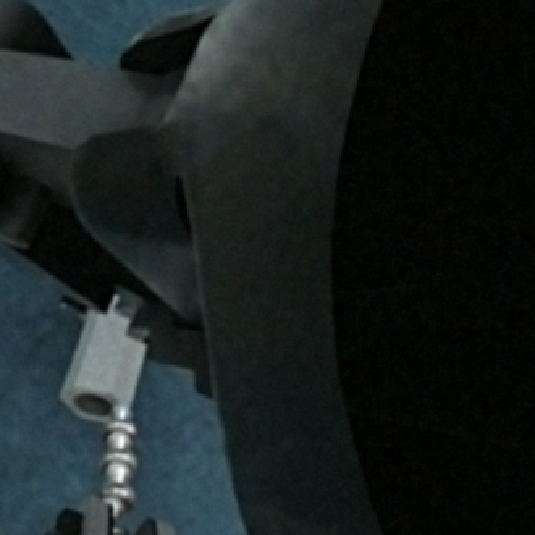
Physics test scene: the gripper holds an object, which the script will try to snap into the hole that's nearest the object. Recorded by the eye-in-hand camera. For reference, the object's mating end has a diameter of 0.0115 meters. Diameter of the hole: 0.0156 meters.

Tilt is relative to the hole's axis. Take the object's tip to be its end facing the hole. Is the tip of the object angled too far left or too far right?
Too far left
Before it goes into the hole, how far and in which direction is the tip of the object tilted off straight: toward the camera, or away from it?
27° away from the camera
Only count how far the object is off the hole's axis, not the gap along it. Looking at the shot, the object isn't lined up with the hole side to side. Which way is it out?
Right
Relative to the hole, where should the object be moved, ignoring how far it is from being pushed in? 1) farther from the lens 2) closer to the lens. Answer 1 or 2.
1
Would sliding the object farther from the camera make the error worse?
No
